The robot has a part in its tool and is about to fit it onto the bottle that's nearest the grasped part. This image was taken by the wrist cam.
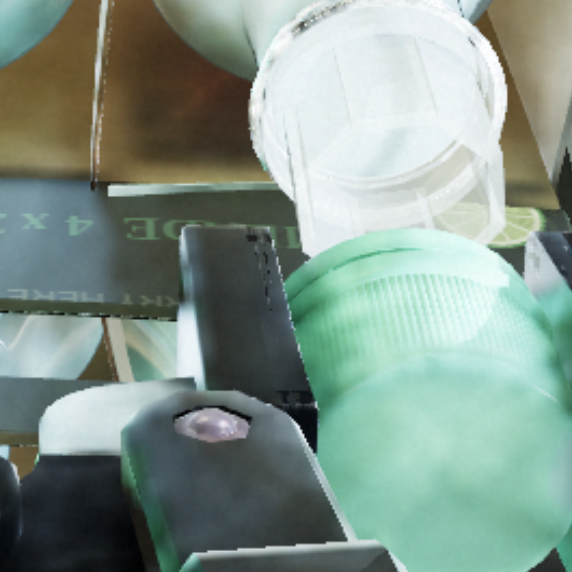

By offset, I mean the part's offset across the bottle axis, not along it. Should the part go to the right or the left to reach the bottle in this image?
The right
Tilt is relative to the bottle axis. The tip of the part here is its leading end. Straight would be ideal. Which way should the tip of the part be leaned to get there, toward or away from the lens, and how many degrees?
Toward the lens, 2°
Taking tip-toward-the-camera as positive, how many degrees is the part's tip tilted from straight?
-2 degrees
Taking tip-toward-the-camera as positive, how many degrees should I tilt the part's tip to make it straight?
2 degrees
